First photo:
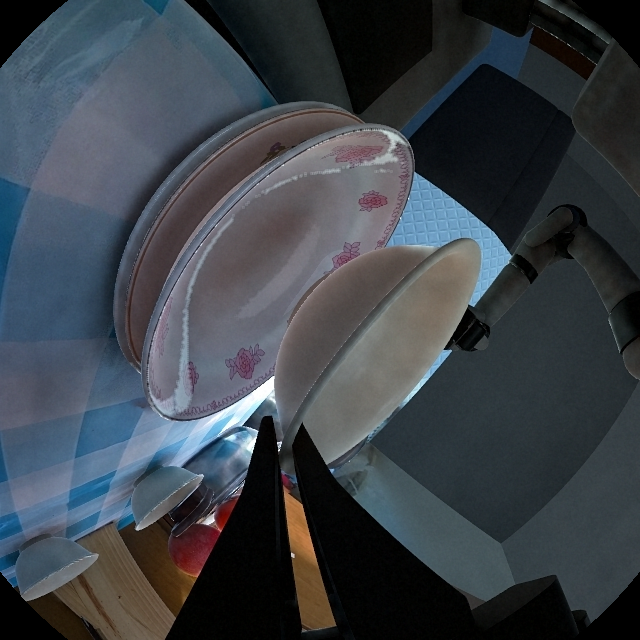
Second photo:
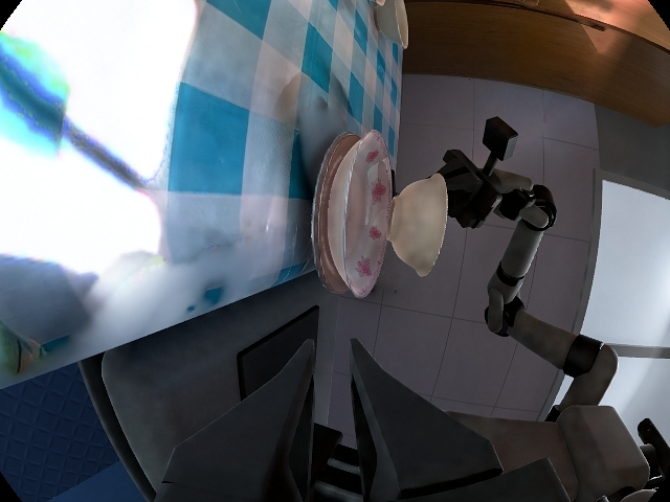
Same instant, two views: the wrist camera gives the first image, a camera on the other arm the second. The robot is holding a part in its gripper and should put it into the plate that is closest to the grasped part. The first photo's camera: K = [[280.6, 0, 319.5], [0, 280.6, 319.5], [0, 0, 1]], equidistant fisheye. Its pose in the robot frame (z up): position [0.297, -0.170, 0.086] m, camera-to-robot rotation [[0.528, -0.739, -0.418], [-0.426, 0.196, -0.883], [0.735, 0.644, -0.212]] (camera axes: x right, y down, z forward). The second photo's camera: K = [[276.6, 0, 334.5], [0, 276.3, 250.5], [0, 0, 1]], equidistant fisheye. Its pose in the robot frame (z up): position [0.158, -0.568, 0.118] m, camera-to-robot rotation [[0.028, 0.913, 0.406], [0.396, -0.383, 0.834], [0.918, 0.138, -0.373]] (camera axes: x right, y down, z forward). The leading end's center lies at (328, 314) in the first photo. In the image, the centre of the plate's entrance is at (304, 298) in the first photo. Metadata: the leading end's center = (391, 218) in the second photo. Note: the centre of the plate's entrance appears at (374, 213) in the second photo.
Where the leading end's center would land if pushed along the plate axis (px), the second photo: (376, 216)
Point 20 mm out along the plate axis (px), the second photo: (392, 215)
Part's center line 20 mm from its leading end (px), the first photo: (359, 339)
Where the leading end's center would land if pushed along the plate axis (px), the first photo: (302, 291)
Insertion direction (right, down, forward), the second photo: [-0.92, -0.14, 0.37]
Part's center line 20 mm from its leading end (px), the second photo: (408, 221)

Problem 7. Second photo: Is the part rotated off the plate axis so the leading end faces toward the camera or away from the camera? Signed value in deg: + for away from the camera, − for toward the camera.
-19

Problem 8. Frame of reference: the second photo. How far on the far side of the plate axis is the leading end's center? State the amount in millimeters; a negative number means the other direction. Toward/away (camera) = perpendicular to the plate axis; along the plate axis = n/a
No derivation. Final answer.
9.4

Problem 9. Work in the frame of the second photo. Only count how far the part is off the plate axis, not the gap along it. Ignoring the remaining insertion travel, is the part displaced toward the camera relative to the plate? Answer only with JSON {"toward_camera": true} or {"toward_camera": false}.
{"toward_camera": false}
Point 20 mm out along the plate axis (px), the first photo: (334, 324)

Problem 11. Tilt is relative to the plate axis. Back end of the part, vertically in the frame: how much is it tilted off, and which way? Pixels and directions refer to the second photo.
3°, down

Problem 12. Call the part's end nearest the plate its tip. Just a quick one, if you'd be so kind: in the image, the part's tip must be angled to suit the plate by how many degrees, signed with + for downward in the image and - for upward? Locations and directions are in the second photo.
+3°
